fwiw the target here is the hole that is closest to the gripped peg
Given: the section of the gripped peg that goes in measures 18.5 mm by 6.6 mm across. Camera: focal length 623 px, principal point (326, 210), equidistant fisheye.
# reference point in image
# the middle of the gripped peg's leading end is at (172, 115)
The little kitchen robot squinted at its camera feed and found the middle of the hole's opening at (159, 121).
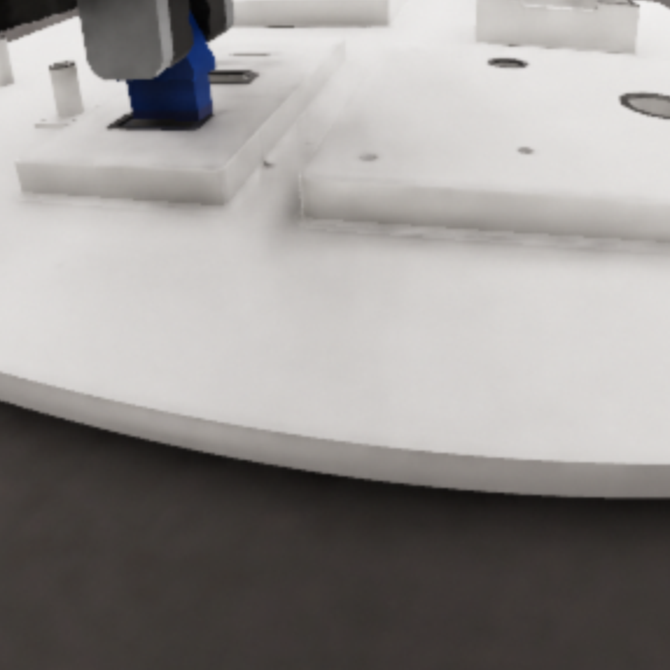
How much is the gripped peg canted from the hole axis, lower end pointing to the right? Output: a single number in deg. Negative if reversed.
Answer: 1.8
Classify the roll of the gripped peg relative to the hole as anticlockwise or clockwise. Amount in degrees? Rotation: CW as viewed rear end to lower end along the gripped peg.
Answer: Clockwise, 6.3°
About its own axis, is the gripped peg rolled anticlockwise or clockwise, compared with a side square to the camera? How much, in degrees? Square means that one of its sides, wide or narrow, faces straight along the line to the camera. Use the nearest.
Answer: Clockwise, 35.5°
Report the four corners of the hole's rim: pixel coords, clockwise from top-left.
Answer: (115, 126), (131, 115), (203, 116), (190, 127)
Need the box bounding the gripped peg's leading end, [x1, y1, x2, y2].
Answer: [132, 109, 213, 120]
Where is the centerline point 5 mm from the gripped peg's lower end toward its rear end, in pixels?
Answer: (169, 94)
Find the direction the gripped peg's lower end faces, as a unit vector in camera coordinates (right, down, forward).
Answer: [0.08, 0.88, 0.46]
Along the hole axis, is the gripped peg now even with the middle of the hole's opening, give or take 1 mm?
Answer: Yes
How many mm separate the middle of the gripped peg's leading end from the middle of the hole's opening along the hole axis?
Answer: 0.8 mm
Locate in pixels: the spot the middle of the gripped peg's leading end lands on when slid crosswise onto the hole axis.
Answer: (158, 117)
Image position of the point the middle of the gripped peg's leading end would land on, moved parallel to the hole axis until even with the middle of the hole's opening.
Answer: (173, 118)
